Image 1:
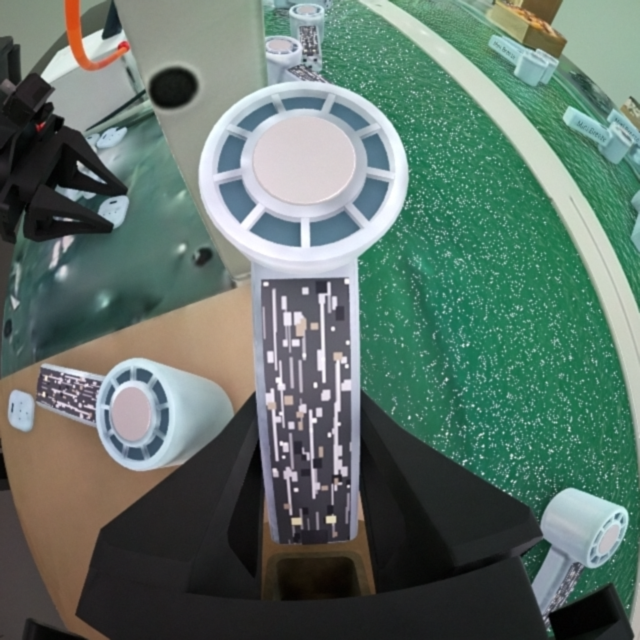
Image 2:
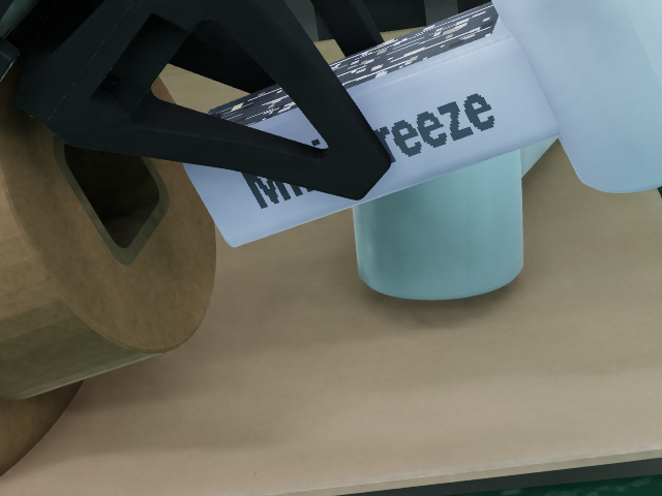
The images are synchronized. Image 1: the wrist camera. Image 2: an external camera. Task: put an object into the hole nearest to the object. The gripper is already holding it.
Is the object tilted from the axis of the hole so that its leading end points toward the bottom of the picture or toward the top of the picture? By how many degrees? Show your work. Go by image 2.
Leading end at x=221, y=177
50 mm back along its center line: x=385, y=117
If it were straight, that would be at x=383, y=117
The difference has a component of 1.3 px toward the bottom of the picture
At about 3.92 px/mm, that's 1.3 / 3.92 = 0.3 mm
Its rear end leans asin(0.3 / 50) = 0° that way
Answer: 0°

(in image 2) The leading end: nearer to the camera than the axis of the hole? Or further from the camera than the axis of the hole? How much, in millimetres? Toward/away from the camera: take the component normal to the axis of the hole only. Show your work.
Image 2: leading end at x=221, y=177, hole at x=112, y=173
Image 1: leading end at x=313, y=519, hole at x=316, y=585
Let g be the gap along the axis, d the offset away from image 2's camera, and s the offset downward in image 2
s ≈ 11.4 mm
In image 2 it looks 26.4 mm out along the axis: 0.86 g + 0.52 d - 0.01 s = 26.4
In image 1 it looks -0.7 mm across the axis (right is positive): -0.96 d + 0.29 s = -0.7
Solving: g = 28.3 mm, d = 4.2 mm
Answer: 4.2 mm further

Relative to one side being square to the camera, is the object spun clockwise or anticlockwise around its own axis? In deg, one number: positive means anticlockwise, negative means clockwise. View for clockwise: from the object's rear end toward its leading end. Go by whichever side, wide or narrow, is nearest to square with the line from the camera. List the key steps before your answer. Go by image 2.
Across its leading end, its midline runs from x=193, y=129 to x=248, y=225
Square to the camera, that would run from x=201, y=123 to x=241, y=232
So it's rolled about 20° anticlockwise
Answer: 20

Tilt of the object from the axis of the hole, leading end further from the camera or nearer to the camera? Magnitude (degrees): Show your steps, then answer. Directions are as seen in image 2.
If it were straight, the object would be seen about 62° from end-on
It's seen about 63° from end-on
Its rear end leans 63 - 62 = 1° further from the camera, so its leading end points nearer to the camera
Answer: 1° nearer
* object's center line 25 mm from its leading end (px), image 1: x=310, y=466
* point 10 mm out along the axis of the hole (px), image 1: x=316, y=570
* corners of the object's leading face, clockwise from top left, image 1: x=275, y=498, x=347, y=495, x=359, y=541, x=270, y=545
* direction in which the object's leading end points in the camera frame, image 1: [0.03, 1.00, 0.04]
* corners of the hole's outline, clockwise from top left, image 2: x=103, y=94, x=163, y=195, x=122, y=256, x=57, y=150
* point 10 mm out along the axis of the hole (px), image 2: x=142, y=162
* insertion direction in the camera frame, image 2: [-0.85, 0.29, 0.43]
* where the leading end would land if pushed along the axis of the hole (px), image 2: x=135, y=210
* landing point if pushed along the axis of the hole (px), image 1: x=314, y=565
